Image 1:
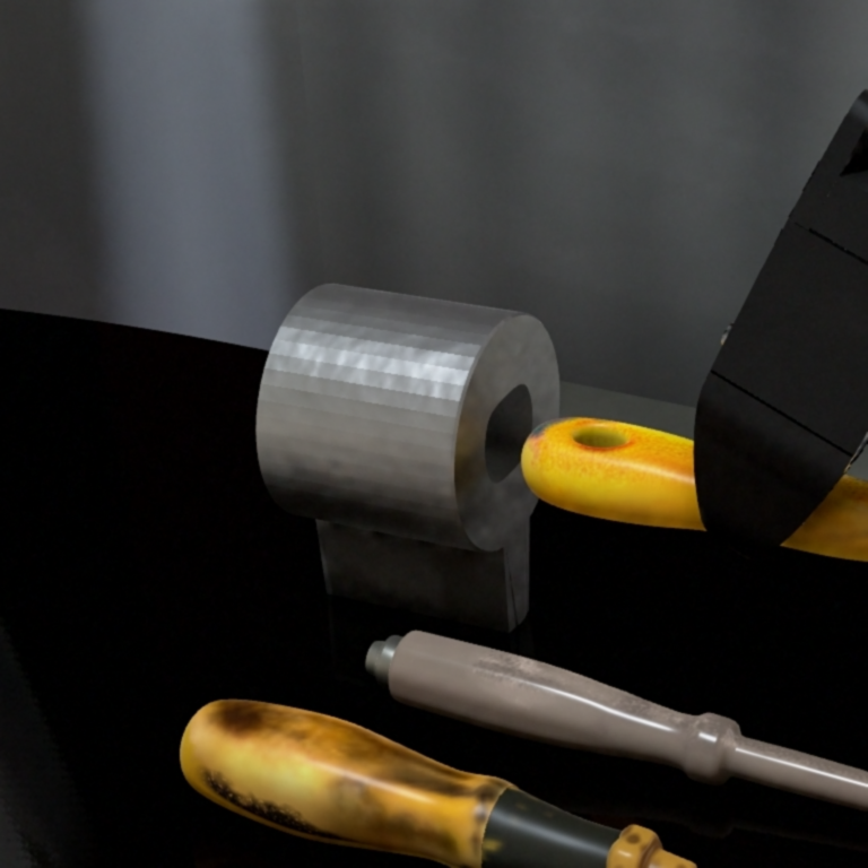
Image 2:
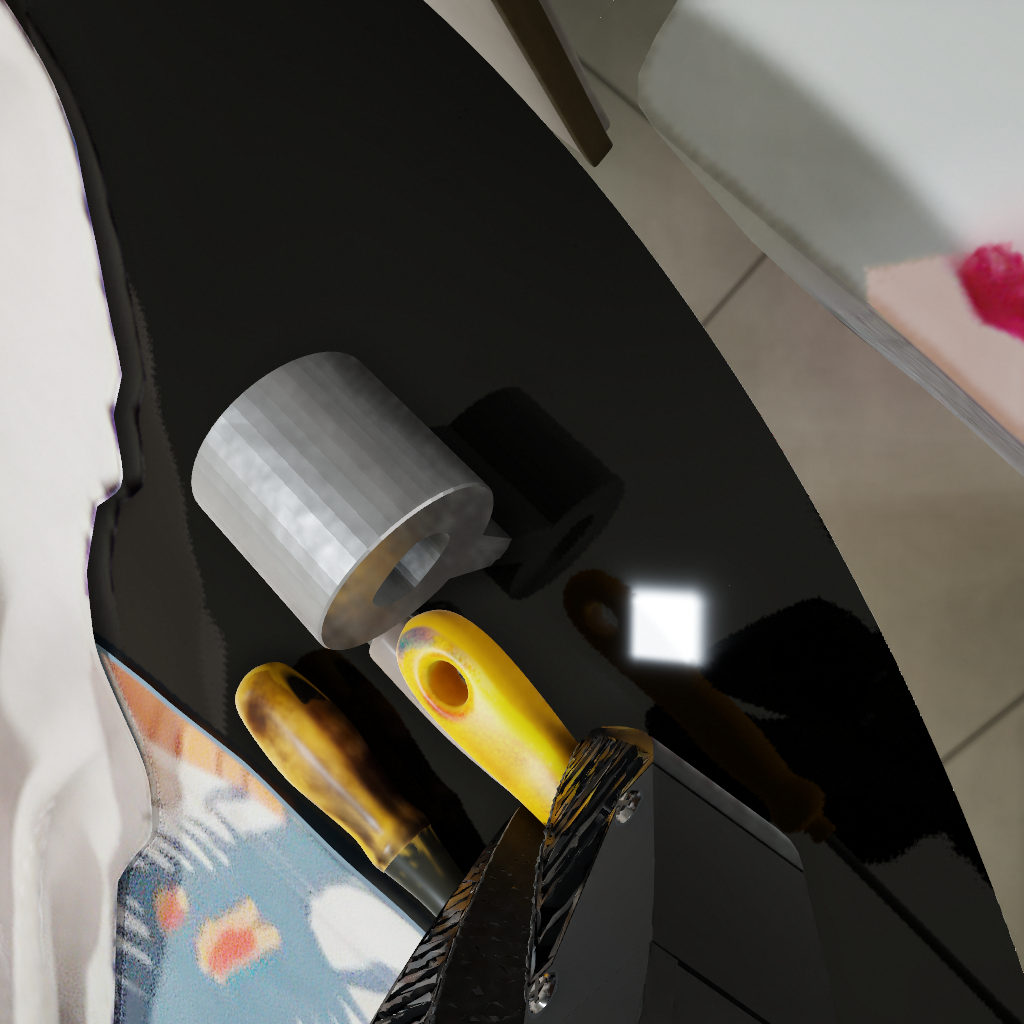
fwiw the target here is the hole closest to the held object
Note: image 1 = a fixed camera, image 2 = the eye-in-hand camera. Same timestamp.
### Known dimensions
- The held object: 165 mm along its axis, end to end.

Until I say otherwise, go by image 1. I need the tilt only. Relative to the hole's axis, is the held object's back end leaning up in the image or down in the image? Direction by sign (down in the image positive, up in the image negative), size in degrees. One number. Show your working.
Leading end at [523, 452]
50 mm back along its center line: [771, 502]
If it were straight, that would be at [773, 497]
The difference has a component of 4.6 px down in the image
At about 5.55 px/mm, that's 4.6 / 5.55 = 0.8 mm
Its back end leans asin(0.8 / 50) = 1° that way, so its leading end points up in the image
Final answer: 1

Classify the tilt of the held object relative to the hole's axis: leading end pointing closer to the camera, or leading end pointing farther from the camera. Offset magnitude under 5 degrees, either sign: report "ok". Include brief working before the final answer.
If it were straight, the held object would be seen about 66° from end-on
It's seen about 66° from end-on
Its back end leans 66 - 66 = 0°
Final answer: ok

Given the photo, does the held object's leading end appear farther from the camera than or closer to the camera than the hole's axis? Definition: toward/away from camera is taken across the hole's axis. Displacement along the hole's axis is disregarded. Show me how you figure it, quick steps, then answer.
Image 1: leading end at [523, 452], hole at [509, 433]
Image 2: leading end at [409, 620], hole at [411, 570]
Let g be the gap along the axis, d the offset away from image 1's camera, and s the offset downward in image 1
s ≈ 3.2 mm
In image 1 it looks 3.3 mm out along the axis: 0.91 g + 0.41 d = 3.3
In image 2 it looks -7.3 mm across the axis (right is positive): 1.0 d - 0.08 s = -7.3
Solving: g = 6.8 mm, d = -7.0 mm
Final answer: closer

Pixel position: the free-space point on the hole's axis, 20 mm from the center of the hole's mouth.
[603, 450]

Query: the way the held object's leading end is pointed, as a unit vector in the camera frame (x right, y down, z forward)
[-0.88, -0.17, 0.45]

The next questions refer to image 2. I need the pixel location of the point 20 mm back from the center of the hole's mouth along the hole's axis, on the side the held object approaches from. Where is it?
[476, 638]

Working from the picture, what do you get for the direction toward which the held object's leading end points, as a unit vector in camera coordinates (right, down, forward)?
[-0.68, -0.68, 0.29]

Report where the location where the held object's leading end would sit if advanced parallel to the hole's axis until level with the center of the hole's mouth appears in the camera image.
[388, 597]

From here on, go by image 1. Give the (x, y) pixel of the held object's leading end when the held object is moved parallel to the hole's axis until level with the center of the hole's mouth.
[491, 447]
